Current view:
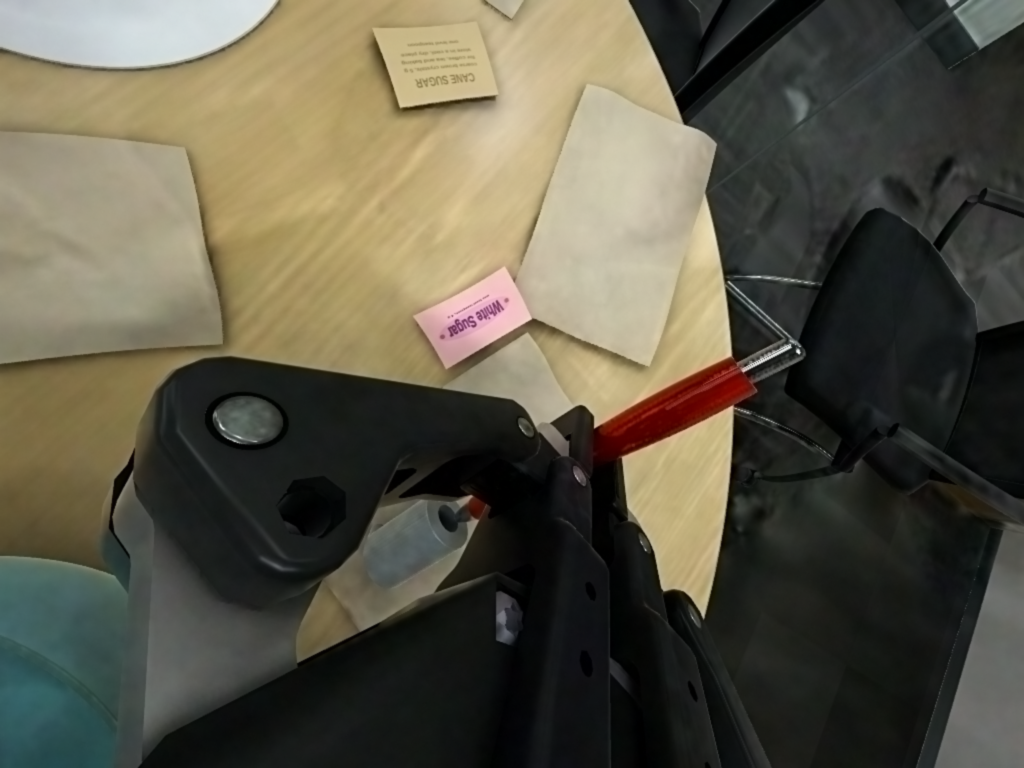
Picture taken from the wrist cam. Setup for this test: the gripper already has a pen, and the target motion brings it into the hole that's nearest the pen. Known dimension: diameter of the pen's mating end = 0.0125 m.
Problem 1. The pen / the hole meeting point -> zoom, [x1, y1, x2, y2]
[410, 480, 510, 580]
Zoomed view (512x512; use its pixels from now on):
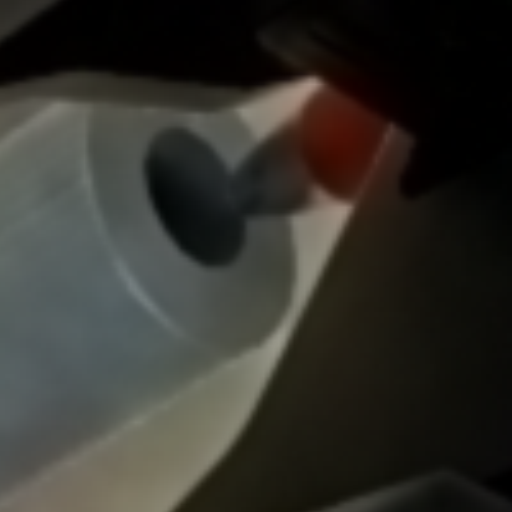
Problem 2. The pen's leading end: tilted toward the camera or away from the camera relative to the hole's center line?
away
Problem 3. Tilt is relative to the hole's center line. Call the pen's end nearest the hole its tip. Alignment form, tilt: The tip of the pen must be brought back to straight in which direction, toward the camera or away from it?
The tip must be brought back 19° toward the camera.
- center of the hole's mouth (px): (196, 195)
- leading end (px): (241, 194)
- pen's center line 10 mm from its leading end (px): (309, 160)
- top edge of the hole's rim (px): (161, 129)
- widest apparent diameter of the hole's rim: 150 px
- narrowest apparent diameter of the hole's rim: 84 px
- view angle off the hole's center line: 57°
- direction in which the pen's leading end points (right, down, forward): [-0.68, 0.51, 0.52]
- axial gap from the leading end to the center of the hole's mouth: 4.1 mm
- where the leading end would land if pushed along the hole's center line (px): (207, 216)
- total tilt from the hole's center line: 20°
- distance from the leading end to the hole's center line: 2.1 mm
